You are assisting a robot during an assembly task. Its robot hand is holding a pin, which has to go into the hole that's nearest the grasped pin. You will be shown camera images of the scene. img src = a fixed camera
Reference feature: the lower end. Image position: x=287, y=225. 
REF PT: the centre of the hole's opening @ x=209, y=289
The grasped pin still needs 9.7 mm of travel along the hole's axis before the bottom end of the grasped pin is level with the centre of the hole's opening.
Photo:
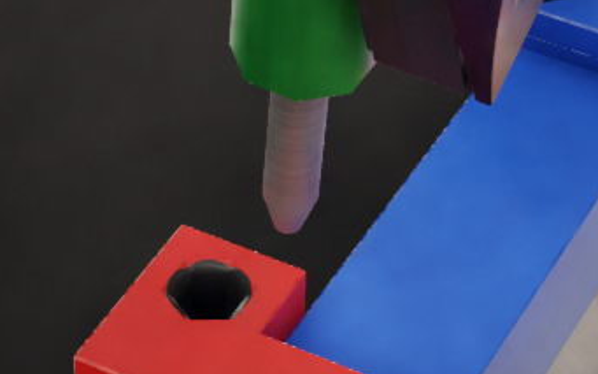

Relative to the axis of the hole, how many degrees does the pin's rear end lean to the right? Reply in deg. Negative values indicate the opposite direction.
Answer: 2.9

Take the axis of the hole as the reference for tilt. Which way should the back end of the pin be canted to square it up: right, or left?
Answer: It should be canted left.

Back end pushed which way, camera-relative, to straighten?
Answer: Away from the camera.

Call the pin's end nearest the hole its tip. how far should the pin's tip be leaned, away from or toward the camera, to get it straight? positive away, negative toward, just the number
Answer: -1.8°

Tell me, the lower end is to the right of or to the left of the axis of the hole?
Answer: Right

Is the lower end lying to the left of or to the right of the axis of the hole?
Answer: Right
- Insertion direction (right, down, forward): [0.02, 0.78, 0.62]
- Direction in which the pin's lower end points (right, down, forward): [-0.03, 0.76, 0.64]
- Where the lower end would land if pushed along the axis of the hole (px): x=286, y=290
